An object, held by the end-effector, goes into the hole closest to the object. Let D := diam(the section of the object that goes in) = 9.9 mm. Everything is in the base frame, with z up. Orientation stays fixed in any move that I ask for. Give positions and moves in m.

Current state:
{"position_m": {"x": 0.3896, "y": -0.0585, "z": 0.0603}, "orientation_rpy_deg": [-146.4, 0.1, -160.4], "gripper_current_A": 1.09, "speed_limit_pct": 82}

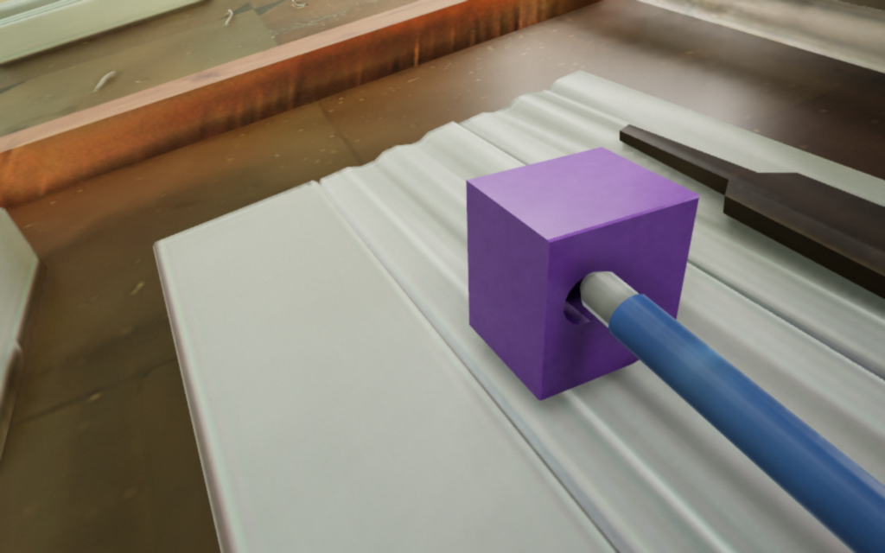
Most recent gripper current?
1.09 A
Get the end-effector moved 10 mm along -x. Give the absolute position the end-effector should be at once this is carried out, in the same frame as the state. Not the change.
{"x": 0.3796, "y": -0.0585, "z": 0.0603}
